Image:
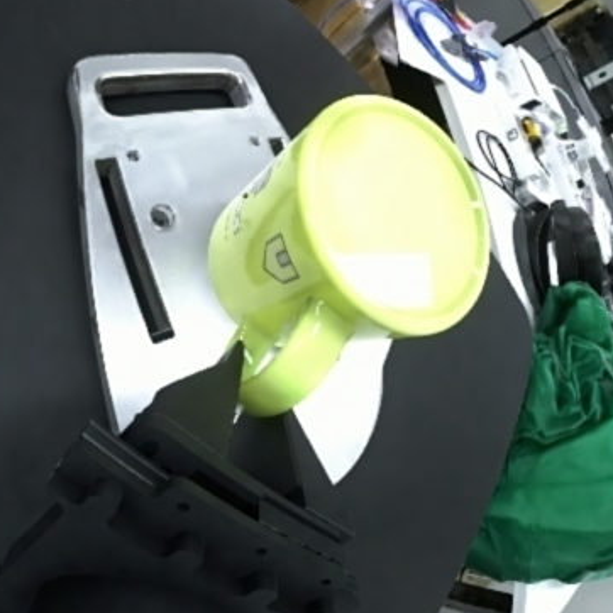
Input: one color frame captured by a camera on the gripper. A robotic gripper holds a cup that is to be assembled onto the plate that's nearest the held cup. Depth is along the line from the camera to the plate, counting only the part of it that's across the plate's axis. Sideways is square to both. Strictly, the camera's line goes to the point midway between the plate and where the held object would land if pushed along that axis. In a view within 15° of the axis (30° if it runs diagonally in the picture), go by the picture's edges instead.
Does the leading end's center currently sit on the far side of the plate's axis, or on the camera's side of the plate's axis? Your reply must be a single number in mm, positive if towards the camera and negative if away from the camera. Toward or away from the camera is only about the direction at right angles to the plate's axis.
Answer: -10.6
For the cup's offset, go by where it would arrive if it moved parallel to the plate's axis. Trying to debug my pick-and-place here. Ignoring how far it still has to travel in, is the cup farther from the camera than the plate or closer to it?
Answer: Farther
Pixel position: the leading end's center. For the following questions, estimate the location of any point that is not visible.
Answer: x=287, y=264
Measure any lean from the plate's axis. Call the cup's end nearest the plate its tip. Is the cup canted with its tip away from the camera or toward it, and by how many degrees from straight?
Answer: Tip away from the camera, 9.0°
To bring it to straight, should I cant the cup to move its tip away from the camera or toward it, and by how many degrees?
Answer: Tip toward the camera, 9.0°
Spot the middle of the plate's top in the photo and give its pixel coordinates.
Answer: x=239, y=254
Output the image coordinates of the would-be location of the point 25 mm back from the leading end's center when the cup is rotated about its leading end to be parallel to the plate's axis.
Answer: x=316, y=249
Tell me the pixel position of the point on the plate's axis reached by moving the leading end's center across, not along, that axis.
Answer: x=256, y=243
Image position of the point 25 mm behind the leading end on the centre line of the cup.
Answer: x=311, y=253
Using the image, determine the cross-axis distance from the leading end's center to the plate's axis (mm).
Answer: 20.0 mm
